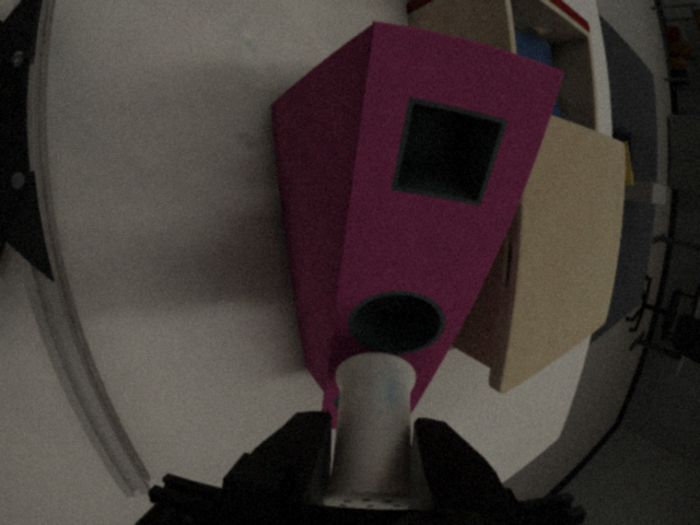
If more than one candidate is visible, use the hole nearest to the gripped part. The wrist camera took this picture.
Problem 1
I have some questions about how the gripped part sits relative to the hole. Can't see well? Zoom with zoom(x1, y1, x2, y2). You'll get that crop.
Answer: zoom(210, 175, 560, 525)
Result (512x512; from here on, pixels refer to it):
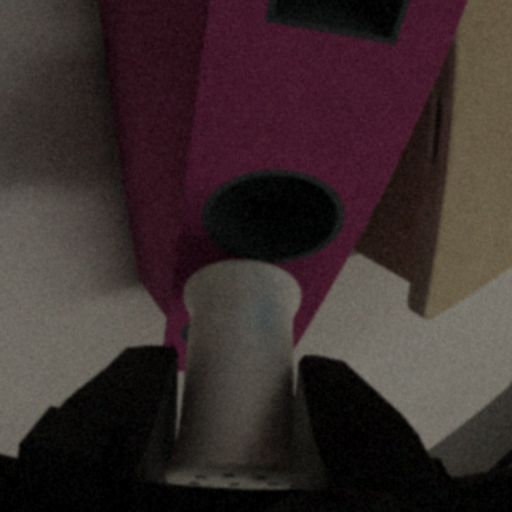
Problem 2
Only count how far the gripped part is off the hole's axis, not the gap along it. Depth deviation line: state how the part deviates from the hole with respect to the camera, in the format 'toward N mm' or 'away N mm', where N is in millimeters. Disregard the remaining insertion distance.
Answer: away 18.3 mm
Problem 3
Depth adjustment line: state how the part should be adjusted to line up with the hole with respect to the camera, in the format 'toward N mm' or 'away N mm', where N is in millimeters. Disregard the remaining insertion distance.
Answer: toward 18.3 mm
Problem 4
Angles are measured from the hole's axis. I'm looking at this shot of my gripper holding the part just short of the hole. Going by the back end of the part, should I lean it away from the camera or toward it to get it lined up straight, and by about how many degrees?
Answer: Away from the camera, 3°
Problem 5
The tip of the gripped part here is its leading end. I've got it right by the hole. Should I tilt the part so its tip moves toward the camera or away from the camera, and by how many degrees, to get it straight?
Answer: Tip toward the camera, 3°
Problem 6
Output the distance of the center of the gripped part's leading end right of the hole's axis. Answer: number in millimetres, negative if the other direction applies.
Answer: -7.3
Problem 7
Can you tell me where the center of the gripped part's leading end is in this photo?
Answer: [242, 294]
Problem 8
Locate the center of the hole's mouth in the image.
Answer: [273, 220]
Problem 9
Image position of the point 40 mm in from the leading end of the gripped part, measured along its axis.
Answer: [236, 443]
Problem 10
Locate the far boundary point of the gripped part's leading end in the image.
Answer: [242, 324]
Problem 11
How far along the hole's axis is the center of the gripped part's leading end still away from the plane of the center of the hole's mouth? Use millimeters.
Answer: 9.3 mm
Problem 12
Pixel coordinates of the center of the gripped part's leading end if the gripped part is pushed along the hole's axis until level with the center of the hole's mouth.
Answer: [243, 264]
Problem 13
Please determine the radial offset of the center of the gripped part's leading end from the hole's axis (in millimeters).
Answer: 19.7 mm
